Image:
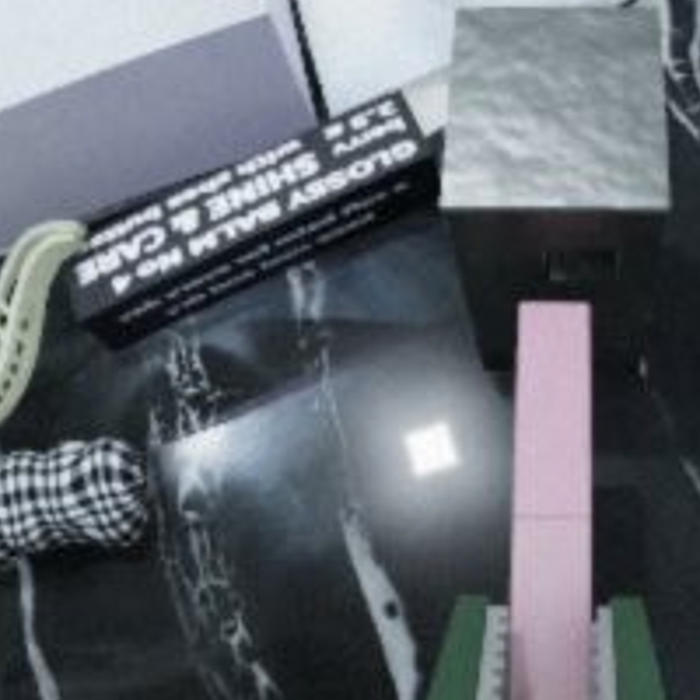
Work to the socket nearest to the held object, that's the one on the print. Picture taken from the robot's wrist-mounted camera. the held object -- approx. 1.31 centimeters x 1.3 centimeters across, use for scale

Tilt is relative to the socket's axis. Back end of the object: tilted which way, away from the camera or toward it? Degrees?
Toward the camera, 10°
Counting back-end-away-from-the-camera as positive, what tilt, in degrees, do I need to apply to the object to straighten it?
10 degrees
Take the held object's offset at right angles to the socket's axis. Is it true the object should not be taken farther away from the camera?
No
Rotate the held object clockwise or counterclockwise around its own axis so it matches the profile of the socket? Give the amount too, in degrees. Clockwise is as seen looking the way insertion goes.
counterclockwise, 2°
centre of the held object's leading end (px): [553, 319]
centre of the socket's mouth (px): [581, 266]
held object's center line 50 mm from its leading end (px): [551, 571]
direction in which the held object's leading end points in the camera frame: [0.02, -0.85, 0.52]
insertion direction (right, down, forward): [0.02, -0.93, 0.35]
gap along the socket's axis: 12.5 mm
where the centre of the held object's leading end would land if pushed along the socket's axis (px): [554, 260]
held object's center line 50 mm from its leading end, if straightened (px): [549, 582]
